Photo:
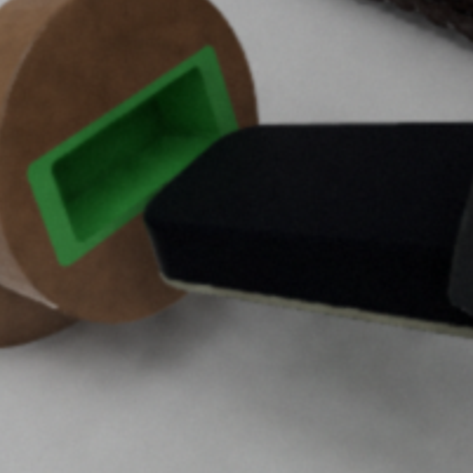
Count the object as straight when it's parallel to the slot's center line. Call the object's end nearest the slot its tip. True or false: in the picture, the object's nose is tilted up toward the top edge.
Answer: False
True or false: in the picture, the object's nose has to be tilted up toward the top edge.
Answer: True
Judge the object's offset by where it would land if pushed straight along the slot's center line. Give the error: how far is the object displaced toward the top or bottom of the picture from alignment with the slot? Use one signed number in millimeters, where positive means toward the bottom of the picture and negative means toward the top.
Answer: +10 mm
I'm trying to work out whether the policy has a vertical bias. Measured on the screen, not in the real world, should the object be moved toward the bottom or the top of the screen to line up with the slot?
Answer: Top
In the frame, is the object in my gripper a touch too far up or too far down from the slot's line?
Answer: down
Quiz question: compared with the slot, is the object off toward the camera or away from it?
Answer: Away from it
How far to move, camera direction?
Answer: 9 mm toward the camera.
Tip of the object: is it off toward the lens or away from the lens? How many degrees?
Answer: Toward the lens, 6°
